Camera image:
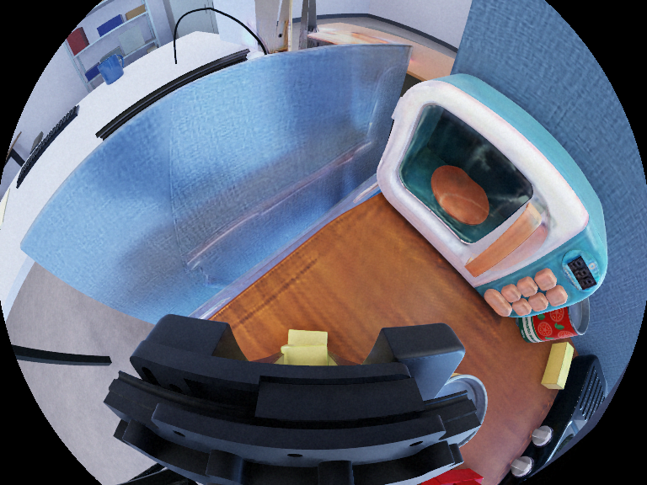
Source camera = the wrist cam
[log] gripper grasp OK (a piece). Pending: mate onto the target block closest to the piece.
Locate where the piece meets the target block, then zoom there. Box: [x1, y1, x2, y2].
[230, 310, 360, 440]
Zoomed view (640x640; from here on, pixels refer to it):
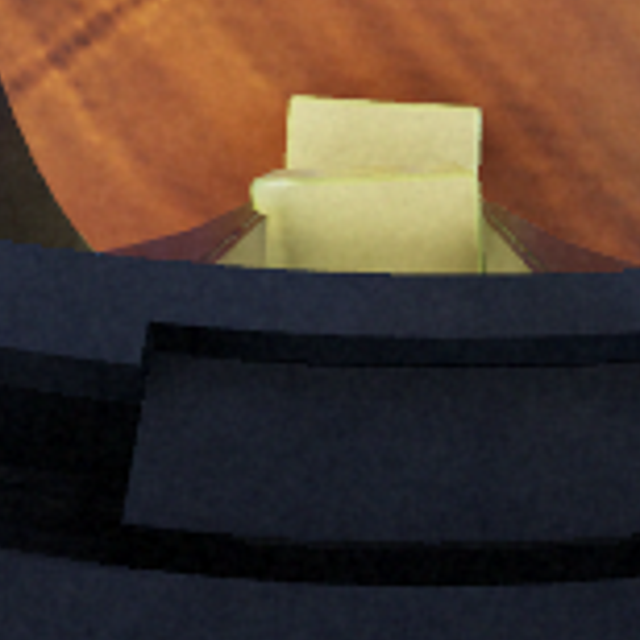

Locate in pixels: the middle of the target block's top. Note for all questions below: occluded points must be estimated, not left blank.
(380, 192)

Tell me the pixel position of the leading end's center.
(374, 262)

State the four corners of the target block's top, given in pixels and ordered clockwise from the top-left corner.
(288, 94), (481, 105), (474, 287), (278, 276)

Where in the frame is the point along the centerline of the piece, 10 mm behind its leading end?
(374, 271)

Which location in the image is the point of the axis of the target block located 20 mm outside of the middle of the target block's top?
(376, 202)

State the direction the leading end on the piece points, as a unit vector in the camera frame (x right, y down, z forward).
[-0.07, 0.39, 0.92]

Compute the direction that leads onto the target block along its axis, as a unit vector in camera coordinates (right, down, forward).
[-0.05, 0.39, 0.92]

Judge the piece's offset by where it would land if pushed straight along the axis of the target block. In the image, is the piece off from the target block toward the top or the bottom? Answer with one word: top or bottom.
bottom

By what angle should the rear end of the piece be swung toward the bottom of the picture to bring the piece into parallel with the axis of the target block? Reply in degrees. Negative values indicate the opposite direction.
0

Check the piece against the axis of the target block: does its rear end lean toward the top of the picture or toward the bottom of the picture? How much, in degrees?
0°

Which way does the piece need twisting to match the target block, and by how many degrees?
Clockwise, 7°

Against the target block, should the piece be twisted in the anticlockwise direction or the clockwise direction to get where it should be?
clockwise
